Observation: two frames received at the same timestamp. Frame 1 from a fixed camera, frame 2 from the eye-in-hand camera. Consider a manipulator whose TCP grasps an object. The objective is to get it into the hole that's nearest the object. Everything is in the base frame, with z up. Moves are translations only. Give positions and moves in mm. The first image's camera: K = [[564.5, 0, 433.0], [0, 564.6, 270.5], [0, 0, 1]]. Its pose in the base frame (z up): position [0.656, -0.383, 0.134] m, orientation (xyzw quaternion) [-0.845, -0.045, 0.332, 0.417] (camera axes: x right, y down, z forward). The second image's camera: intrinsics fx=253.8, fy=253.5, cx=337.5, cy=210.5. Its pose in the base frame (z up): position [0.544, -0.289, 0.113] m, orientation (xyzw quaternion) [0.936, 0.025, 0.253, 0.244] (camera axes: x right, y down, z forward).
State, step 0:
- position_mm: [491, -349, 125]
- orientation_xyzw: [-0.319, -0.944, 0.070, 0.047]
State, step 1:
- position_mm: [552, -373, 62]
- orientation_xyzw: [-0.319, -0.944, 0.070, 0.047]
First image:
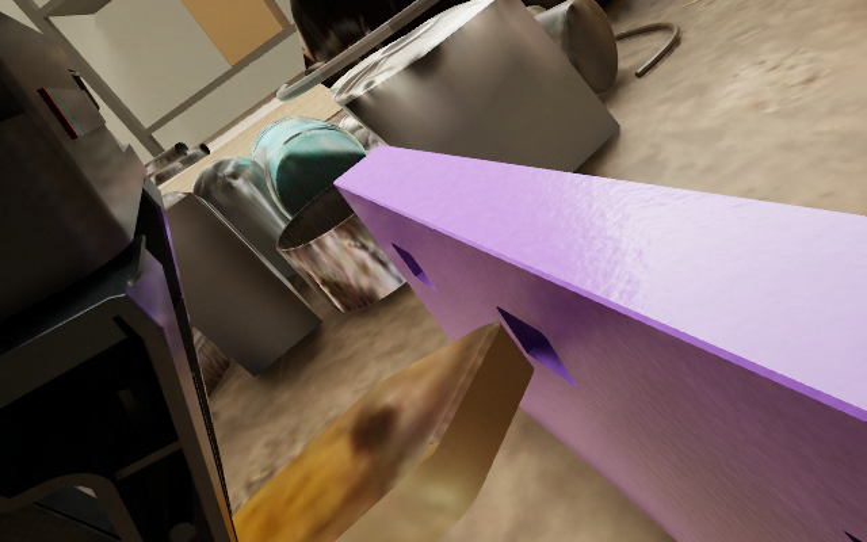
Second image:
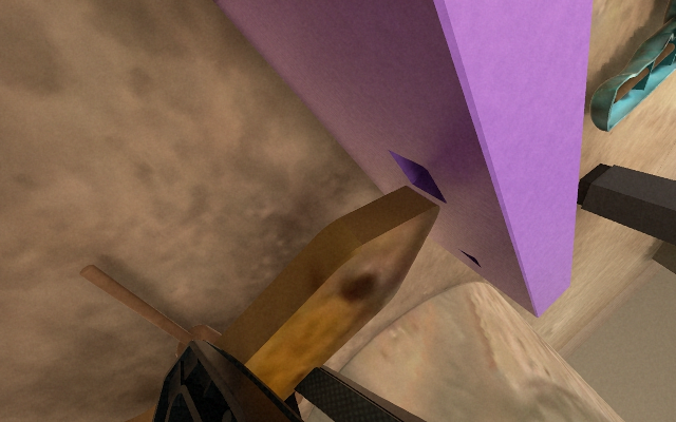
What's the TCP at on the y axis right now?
-373

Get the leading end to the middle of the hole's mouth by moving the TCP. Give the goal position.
[553, -369, 57]
